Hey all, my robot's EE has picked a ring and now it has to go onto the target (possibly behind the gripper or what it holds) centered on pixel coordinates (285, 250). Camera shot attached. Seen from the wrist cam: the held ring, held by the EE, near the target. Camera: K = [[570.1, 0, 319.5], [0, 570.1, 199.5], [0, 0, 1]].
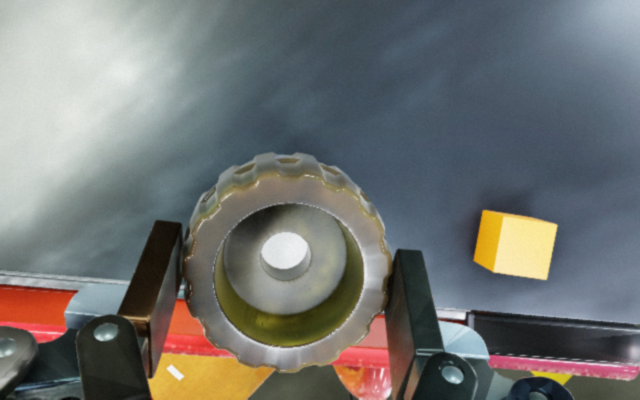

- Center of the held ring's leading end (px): (283, 245)
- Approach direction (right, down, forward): [-0.12, -0.12, 0.99]
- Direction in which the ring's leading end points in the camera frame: [-0.11, -0.19, 0.97]
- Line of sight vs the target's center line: 12°

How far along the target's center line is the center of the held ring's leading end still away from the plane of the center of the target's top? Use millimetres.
Can't tell exactly when looking along the axis: roughly 0 to 11 mm. A side view would help.
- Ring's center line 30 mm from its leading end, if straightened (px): (289, 266)
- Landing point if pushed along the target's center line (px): (283, 243)

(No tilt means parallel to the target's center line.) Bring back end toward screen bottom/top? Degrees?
Toward screen top, 4°

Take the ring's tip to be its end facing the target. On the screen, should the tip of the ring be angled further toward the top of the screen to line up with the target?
No

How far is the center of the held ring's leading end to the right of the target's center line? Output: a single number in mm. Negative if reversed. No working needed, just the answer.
-0.6

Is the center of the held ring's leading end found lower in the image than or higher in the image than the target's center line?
Higher
